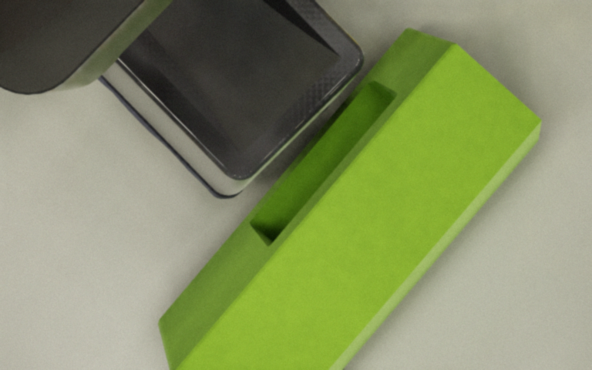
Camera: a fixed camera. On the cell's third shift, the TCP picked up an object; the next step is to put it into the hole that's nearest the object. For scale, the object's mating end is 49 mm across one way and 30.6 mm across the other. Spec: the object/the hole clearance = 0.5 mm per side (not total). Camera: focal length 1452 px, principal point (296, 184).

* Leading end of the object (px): (297, 135)
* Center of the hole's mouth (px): (320, 161)
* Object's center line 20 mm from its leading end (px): (243, 80)
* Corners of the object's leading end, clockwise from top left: (243, 185), (369, 63), (346, 89), (229, 203)
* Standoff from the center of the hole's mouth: 7 mm
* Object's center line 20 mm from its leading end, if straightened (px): (239, 86)
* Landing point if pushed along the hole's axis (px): (317, 152)
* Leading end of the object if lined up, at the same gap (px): (300, 144)
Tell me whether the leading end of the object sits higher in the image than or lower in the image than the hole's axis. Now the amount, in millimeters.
1 mm higher
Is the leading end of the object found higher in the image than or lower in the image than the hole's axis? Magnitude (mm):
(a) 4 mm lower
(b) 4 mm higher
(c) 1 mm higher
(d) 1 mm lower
c
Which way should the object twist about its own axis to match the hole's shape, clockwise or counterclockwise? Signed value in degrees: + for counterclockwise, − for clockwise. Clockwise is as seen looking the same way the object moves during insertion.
-14.1
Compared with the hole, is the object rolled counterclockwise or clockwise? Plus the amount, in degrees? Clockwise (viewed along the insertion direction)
14.1 degrees counterclockwise
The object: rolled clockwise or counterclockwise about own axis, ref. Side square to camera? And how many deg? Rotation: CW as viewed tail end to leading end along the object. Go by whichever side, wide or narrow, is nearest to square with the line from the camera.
14.0 degrees counterclockwise
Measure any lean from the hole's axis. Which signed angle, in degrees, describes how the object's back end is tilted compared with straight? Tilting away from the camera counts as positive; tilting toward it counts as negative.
+14.4°
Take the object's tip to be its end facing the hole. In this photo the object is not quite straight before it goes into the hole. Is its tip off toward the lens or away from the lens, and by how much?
Toward the lens, 14.4°
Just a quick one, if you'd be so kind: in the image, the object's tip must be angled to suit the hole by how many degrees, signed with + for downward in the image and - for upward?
-5.3°
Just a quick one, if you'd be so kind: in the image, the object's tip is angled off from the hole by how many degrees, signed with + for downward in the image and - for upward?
+5.3°
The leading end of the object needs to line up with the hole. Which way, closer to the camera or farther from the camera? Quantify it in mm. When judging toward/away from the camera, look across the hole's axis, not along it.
9 mm closer
